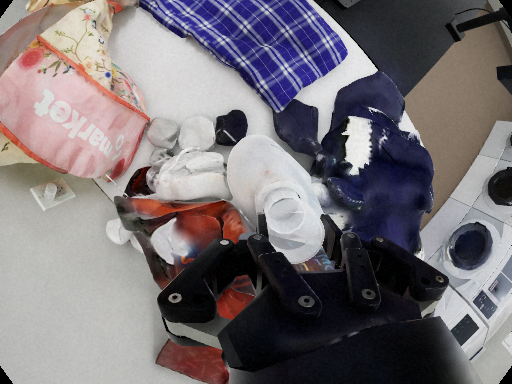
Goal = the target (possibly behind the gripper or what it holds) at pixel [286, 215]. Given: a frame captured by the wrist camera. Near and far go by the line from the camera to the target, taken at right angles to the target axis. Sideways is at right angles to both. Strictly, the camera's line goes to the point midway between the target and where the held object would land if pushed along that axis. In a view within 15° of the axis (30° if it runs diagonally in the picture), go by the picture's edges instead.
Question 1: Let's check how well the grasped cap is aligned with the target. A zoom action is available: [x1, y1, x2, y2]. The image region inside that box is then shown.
[250, 160, 360, 270]
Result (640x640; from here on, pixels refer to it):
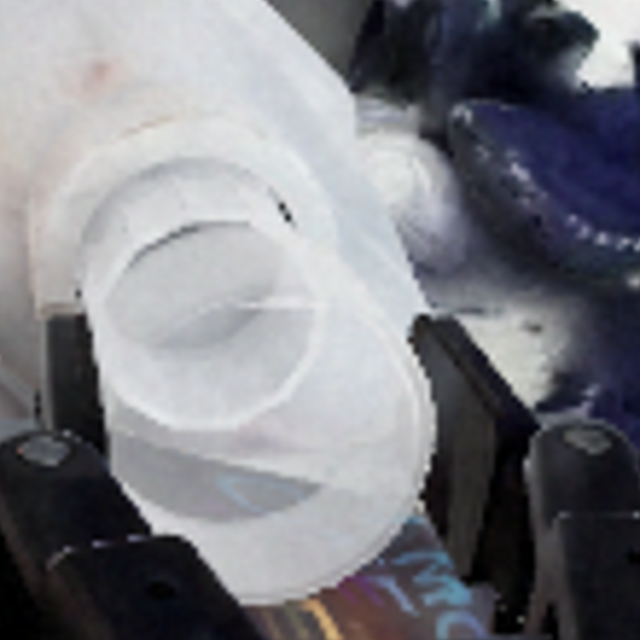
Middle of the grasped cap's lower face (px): (236, 383)
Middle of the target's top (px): (211, 323)
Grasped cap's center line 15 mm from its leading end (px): (254, 422)
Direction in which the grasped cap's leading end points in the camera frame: [-0.01, -0.20, 0.98]
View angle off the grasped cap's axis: 23°
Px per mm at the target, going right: 6.0
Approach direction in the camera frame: [-0.02, -0.27, 0.96]
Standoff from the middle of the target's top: 30.4 mm
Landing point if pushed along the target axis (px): (204, 305)

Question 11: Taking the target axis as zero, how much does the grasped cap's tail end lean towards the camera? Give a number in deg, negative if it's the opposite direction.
4

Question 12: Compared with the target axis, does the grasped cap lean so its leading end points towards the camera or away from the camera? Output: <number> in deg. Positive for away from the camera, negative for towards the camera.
4

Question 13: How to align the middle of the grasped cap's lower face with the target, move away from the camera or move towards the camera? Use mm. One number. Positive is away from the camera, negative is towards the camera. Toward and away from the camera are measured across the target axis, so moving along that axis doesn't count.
3.6

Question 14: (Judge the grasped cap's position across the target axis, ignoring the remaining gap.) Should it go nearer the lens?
No
